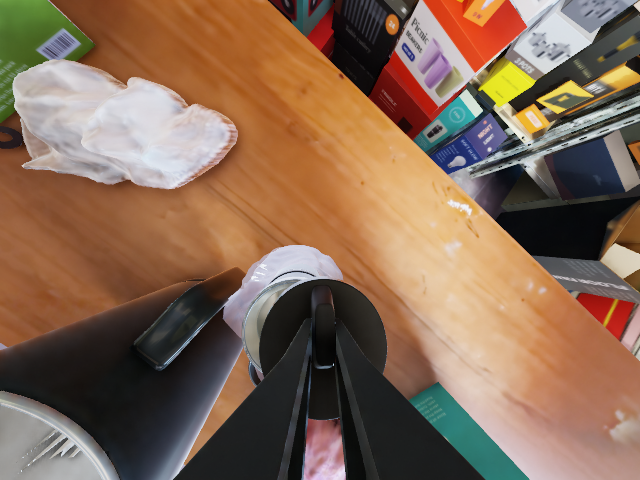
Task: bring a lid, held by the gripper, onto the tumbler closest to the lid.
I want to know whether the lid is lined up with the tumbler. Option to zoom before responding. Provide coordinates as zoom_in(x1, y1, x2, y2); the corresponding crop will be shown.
zoom_in(190, 230, 440, 480)
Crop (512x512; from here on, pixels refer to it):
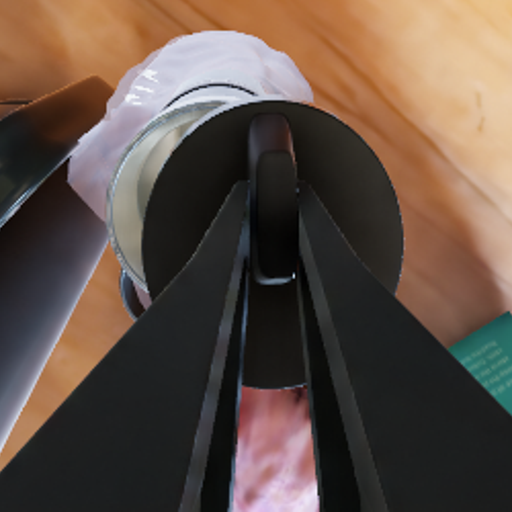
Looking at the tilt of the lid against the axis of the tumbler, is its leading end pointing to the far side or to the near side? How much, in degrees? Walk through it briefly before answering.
Leading end at [270, 217]
30 mm back along its center line: [279, 250]
If it were straight, that would be at [285, 284]
The difference has a component of 31.2 px to the near side
At about 4.21 px/mm, that's 31.2 / 4.21 = 7.4 mm
Its rear end leans asin(7.4 / 30) = 14° that way, so its leading end points to the far side
=> far side, 14°
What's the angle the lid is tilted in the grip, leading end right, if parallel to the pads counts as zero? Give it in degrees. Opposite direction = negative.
-3
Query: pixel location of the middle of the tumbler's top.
[214, 207]
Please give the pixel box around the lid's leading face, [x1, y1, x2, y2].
[147, 95, 388, 357]
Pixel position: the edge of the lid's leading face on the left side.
[148, 232]
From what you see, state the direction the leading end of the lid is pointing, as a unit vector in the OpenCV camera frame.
[-0.06, 0.23, 0.97]
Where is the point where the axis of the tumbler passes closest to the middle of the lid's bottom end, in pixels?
[213, 221]
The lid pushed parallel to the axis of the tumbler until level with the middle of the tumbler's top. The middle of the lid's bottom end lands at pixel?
[267, 203]
